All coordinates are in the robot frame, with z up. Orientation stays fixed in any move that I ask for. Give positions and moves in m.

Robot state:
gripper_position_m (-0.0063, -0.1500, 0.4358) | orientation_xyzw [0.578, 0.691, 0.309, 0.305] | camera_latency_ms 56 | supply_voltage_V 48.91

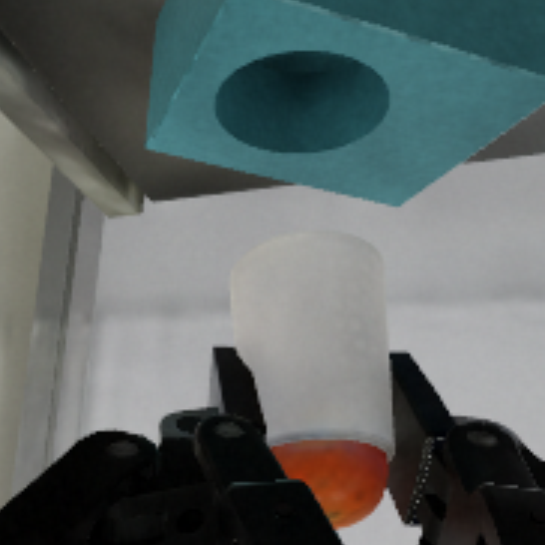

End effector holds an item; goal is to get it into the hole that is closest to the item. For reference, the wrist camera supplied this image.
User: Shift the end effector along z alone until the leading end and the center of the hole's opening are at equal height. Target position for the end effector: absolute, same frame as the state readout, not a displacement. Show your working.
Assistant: Now at (-0.0063, -0.1500, 0.4358)
Move by (0.0000, 0.0000, -0.0321)
x: -0.0063 + 0.0000 = -0.0063
y: -0.1500 + 0.0000 = -0.1500
z: 0.4358 - 0.0321 = 0.4037
Answer: (-0.0063, -0.1500, 0.4037)
